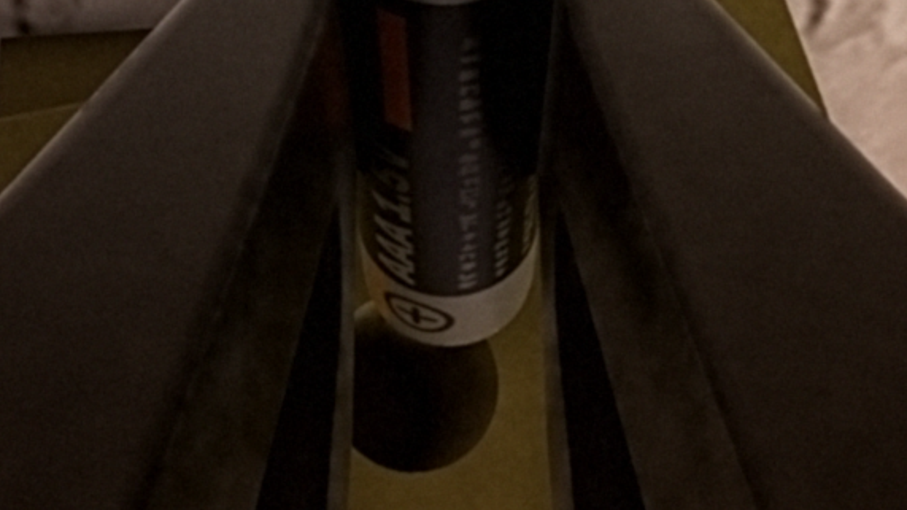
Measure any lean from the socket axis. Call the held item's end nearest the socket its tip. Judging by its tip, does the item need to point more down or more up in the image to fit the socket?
up

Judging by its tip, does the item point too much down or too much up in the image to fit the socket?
down

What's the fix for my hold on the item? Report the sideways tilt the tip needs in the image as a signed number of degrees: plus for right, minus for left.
-14.6°

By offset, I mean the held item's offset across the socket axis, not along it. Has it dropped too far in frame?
No

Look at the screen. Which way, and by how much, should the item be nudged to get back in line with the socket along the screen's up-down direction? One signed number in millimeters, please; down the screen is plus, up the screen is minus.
+3 mm

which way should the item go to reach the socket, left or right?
right

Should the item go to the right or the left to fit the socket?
It should go to the right.

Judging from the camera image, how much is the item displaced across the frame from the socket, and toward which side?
3 mm toward the left
